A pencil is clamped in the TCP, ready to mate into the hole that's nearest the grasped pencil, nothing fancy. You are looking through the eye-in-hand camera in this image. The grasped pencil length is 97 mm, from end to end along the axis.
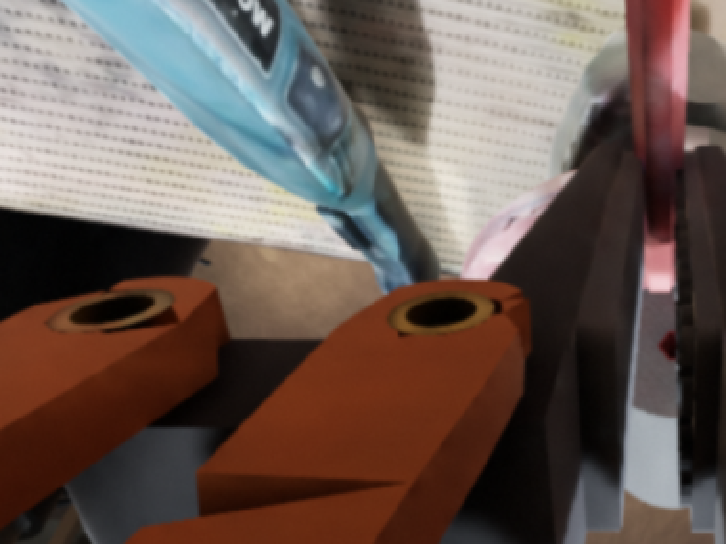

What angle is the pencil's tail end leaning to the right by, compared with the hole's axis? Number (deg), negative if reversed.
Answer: -0.2
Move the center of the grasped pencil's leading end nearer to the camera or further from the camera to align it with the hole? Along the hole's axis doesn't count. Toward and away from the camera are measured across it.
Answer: Further
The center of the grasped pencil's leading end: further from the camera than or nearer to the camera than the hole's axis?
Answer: Nearer
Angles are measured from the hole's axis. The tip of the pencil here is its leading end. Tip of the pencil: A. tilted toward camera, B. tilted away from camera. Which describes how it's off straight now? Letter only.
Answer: B
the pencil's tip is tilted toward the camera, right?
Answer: no
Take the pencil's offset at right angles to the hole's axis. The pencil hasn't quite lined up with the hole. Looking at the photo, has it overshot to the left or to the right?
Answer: It has overshot to the left.
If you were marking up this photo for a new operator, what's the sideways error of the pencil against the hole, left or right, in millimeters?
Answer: Left, 4.2 mm
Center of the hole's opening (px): (678, 345)
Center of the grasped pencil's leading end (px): (660, 277)
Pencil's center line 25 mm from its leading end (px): (659, 196)
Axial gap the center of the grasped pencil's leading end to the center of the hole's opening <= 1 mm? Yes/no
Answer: No
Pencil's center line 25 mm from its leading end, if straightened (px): (660, 178)
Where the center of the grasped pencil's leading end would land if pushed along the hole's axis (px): (660, 370)
